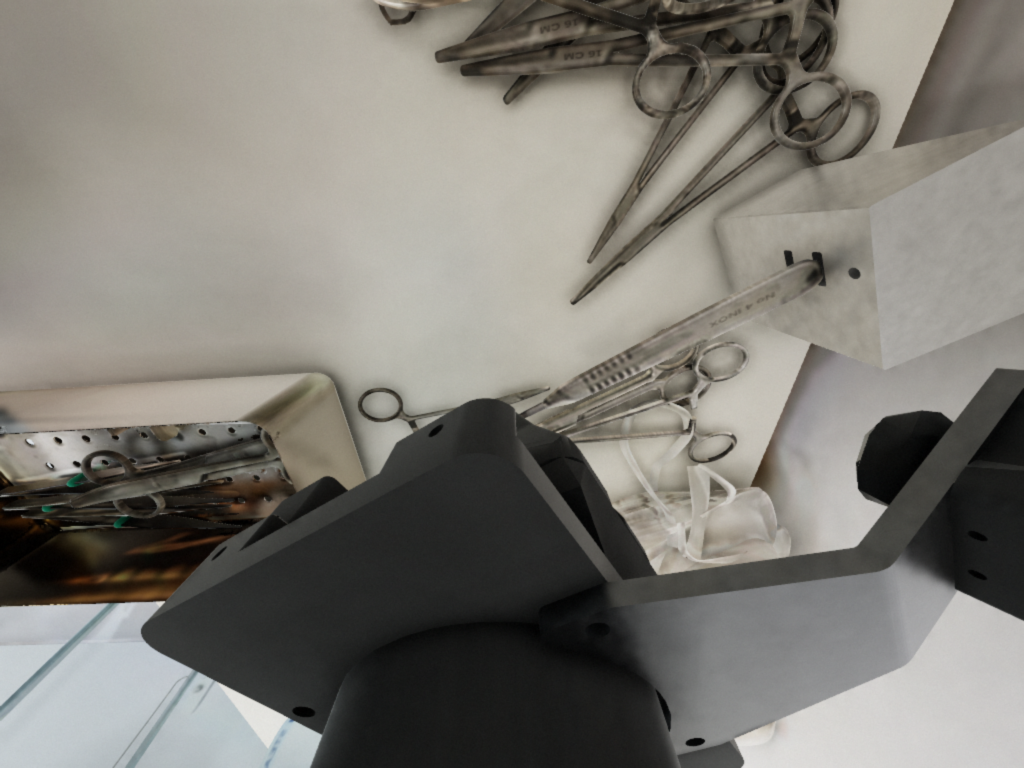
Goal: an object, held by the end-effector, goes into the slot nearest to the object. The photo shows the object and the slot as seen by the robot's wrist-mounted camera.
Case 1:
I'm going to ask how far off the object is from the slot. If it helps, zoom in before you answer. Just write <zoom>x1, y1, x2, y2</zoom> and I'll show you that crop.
<zoom>690, 220, 880, 410</zoom>
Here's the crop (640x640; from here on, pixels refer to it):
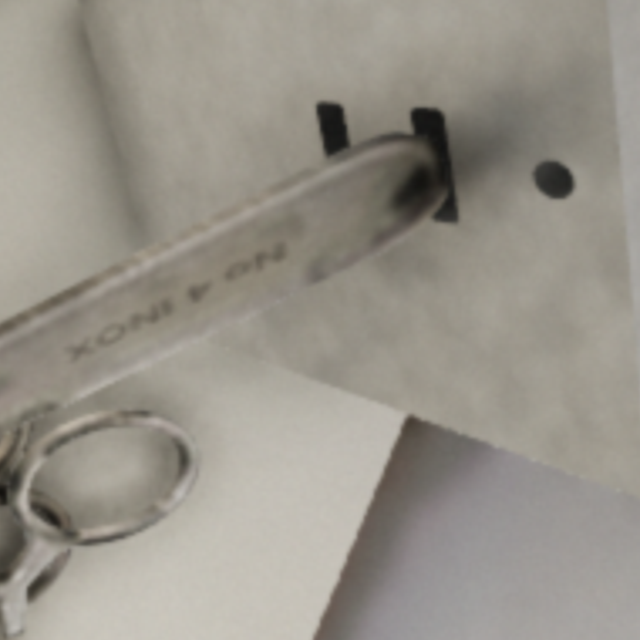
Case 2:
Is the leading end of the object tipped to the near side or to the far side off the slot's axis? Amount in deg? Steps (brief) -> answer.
If it were straight, the object would be seen about 57° from end-on
It's seen about 61° from end-on
Its back end leans 61 - 57 = 4° to the far side, so its leading end points to the near side
Answer: near side, 4 degrees
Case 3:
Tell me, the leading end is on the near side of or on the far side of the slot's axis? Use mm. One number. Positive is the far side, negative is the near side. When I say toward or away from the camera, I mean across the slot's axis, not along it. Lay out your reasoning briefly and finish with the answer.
Leading end at (437, 164), slot at (434, 166)
Gap along the axis ≈ 1.2 mm
Pushed straight in, it lands at (449, 158)
Its miss has a component of 17.1 px to the near side
Scale that way ≈ 7.57 px/mm
Offset = 17.1 / 7.57 = 2.3 mm
Answer: -2.3
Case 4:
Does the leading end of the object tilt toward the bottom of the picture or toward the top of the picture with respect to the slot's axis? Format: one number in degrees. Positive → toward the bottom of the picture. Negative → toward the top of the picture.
0
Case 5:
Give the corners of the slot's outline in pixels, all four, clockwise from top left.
(409, 107), (442, 108), (460, 225), (427, 219)
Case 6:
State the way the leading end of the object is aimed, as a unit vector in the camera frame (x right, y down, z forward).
[0.85, -0.45, -0.29]
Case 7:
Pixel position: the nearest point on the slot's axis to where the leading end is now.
(422, 172)
